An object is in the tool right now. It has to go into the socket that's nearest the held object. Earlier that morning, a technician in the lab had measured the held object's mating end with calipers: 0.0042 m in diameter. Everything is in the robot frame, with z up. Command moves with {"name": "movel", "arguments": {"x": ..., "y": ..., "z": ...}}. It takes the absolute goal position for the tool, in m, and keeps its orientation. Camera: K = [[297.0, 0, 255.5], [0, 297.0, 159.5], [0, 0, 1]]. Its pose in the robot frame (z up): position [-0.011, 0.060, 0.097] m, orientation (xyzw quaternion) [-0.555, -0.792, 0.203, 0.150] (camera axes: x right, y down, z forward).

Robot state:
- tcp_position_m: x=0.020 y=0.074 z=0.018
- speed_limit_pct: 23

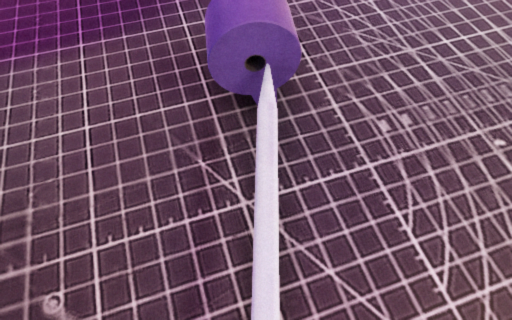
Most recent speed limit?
23%

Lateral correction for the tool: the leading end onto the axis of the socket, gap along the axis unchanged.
{"name": "movel", "arguments": {"x": 0.022, "y": 0.070, "z": 0.018}}
